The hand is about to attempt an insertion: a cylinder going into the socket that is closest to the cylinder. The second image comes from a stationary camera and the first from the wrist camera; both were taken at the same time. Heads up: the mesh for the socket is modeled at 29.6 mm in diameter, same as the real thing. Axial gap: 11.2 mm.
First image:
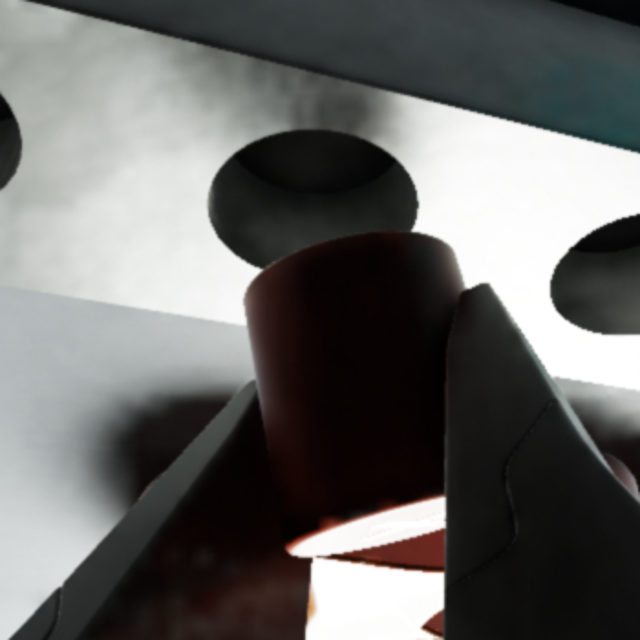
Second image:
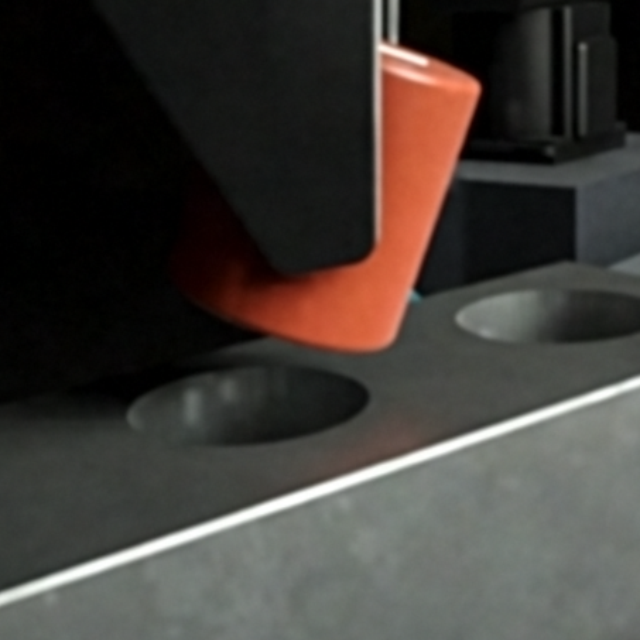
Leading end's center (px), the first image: (350, 277)
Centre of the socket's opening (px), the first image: (314, 210)
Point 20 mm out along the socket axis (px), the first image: (309, 320)
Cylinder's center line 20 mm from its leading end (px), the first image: (383, 423)
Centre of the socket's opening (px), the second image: (248, 403)
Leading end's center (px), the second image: (280, 305)
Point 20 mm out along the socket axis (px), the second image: (235, 241)
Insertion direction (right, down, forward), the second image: [0.07, 0.95, 0.32]
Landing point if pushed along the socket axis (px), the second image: (286, 393)
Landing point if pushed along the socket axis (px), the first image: (350, 219)
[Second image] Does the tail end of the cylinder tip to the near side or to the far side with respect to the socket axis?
Near side
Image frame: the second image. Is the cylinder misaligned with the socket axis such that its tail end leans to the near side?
Yes
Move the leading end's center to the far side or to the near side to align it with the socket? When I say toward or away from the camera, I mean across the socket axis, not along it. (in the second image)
Near side
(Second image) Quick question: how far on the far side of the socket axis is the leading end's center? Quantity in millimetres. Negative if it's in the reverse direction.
3
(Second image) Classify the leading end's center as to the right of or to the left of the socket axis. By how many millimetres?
Right, 5 mm
